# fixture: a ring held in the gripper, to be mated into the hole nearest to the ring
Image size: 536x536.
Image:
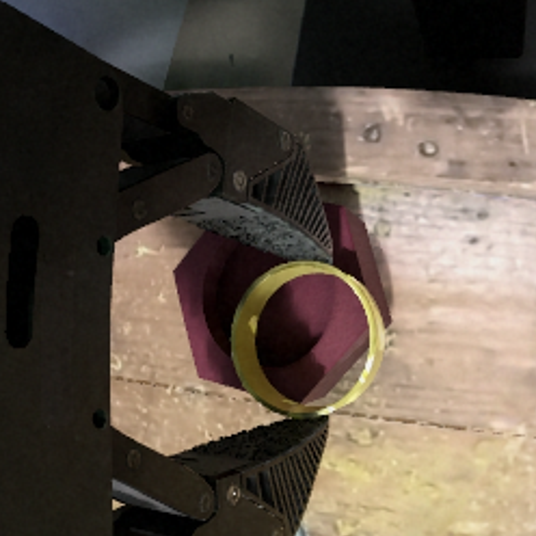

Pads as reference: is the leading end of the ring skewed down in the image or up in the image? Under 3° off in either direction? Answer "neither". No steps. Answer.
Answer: neither
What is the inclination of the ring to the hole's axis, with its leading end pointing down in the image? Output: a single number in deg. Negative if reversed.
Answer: 1
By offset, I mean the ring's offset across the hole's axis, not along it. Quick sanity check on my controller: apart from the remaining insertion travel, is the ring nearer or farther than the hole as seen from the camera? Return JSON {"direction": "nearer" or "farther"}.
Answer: {"direction": "nearer"}
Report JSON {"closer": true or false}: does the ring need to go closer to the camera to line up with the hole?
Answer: {"closer": false}
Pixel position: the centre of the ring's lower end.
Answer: (316, 339)
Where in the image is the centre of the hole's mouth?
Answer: (265, 293)
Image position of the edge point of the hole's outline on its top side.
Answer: (274, 218)
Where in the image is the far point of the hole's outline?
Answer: (201, 288)
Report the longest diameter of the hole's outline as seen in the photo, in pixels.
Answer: 152 px
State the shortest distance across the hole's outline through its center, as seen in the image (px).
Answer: 132 px
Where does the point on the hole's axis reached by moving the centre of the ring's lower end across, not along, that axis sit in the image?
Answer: (261, 292)
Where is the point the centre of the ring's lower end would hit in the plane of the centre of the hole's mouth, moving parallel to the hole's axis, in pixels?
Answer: (319, 339)
